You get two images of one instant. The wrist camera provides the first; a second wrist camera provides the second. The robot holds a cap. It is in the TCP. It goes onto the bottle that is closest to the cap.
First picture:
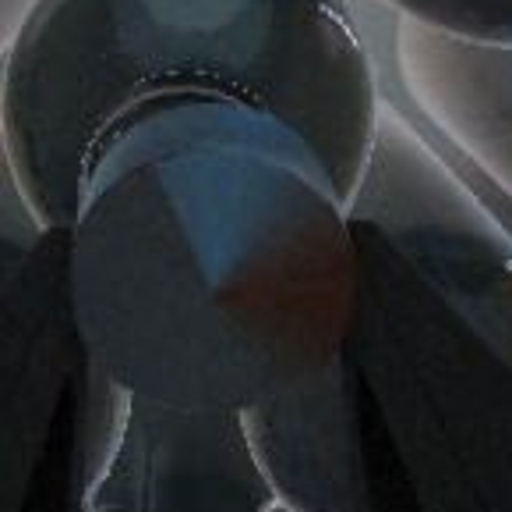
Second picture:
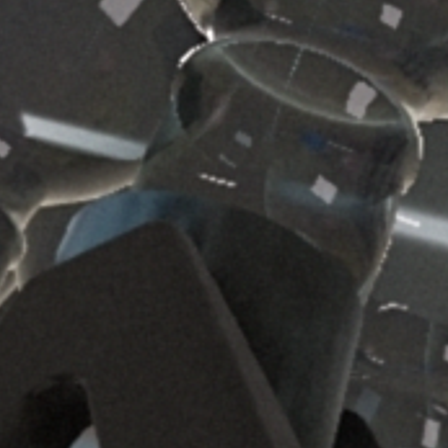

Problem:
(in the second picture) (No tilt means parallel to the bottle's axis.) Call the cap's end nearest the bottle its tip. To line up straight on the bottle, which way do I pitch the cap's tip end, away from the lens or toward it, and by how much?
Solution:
Toward the lens, 3°
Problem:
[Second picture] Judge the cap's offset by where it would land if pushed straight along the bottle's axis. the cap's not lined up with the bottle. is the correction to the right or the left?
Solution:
to the right
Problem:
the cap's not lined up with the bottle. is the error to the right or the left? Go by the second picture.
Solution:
to the left
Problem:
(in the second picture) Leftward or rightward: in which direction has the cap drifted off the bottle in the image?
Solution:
Leftward
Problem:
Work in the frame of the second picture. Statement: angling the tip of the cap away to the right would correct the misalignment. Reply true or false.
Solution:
true
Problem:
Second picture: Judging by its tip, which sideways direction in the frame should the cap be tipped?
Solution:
Right
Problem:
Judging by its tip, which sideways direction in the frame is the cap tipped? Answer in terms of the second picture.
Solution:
Left
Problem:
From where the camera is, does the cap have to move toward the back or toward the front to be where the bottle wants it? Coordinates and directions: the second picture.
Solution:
back
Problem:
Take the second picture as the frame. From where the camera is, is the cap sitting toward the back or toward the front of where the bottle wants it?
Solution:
front
